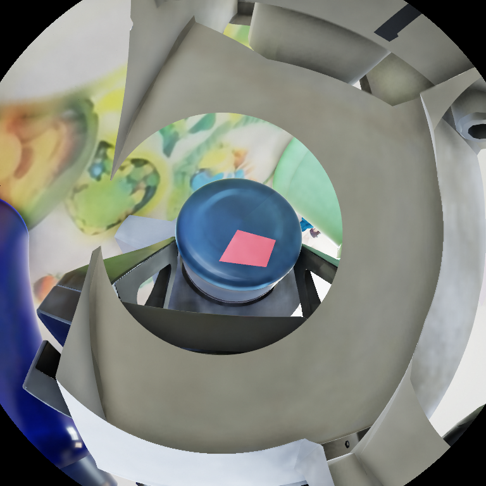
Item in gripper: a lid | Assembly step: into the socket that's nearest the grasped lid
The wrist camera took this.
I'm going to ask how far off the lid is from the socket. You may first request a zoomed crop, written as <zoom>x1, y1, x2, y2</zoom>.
<zoom>120, 170, 330, 380</zoom>
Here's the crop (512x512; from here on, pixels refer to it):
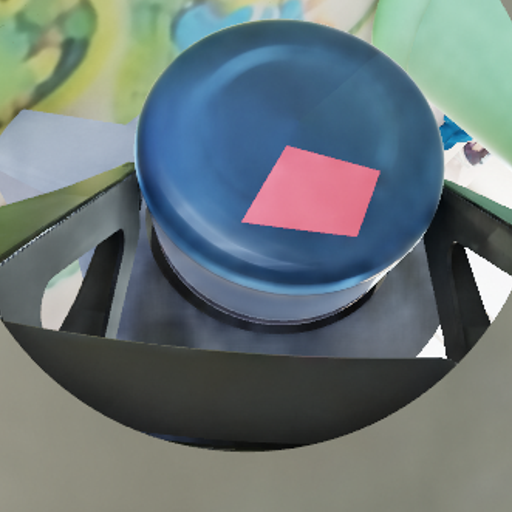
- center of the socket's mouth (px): (274, 211)
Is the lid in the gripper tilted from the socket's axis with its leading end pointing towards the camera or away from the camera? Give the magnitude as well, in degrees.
8° away
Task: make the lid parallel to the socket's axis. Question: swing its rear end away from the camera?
yes
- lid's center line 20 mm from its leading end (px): (287, 167)
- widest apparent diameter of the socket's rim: 253 px
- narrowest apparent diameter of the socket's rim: 213 px
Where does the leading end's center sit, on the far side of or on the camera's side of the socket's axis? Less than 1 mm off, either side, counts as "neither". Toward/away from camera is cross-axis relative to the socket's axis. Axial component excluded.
neither
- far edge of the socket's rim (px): (294, 121)
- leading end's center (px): (278, 202)
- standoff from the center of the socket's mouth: 0.62 cm
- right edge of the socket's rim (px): (396, 237)
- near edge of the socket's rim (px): (248, 331)
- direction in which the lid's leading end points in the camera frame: [-0.15, 0.47, 0.87]
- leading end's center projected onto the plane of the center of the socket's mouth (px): (275, 213)
